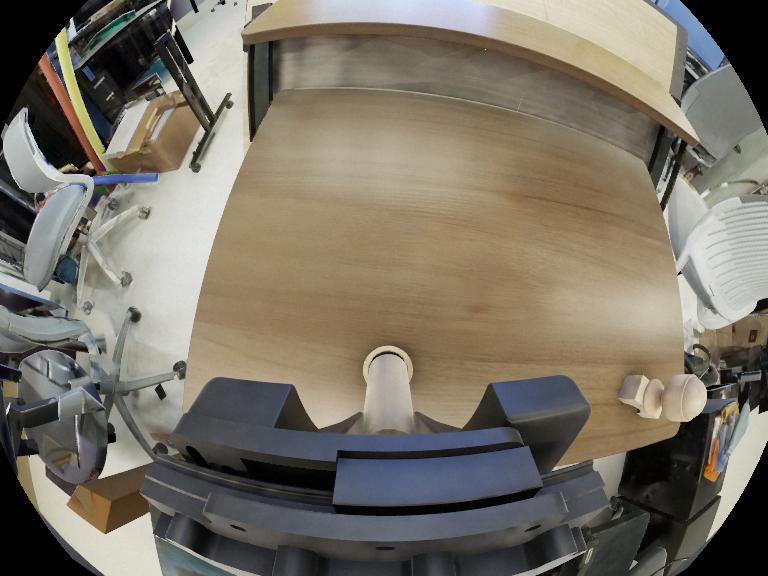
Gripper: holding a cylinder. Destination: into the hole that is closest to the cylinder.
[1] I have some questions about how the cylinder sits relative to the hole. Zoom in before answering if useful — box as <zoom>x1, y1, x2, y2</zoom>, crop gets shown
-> <zoom>320, 260, 490, 430</zoom>
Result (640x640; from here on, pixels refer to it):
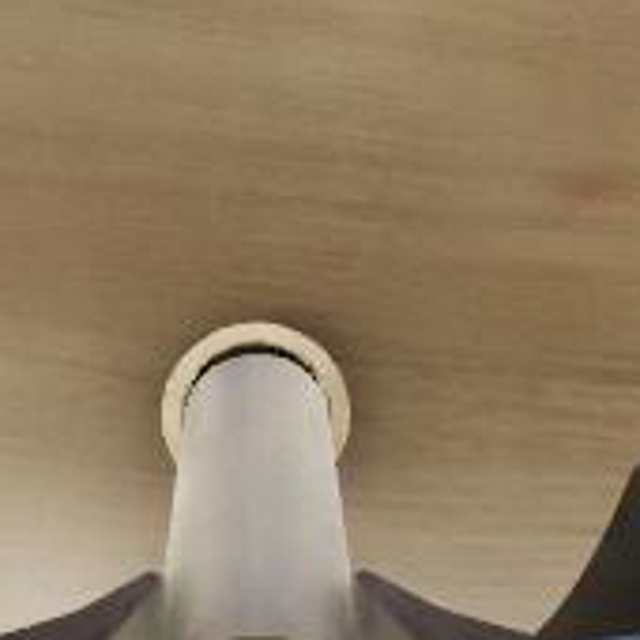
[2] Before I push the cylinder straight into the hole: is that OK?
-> No. Swing the cylinder's back end 26 degrees up in the image, pivoting on its leading end. Then slide it straight in.
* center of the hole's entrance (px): (256, 415)
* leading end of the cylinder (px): (256, 417)
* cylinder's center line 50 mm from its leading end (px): (258, 555)
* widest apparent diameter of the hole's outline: 151 px
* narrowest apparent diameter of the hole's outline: 146 px
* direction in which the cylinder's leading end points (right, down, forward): [0.01, -0.19, 0.98]
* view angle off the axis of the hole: 2 degrees
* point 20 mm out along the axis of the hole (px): (258, 417)
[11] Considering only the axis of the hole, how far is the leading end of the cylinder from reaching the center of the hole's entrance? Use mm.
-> Unclear when looking along the axis: roughly 0 to 21 mm. A look from the side would help.
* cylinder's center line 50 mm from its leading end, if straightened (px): (263, 425)
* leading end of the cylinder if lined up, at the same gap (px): (257, 416)
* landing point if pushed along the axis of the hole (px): (255, 415)
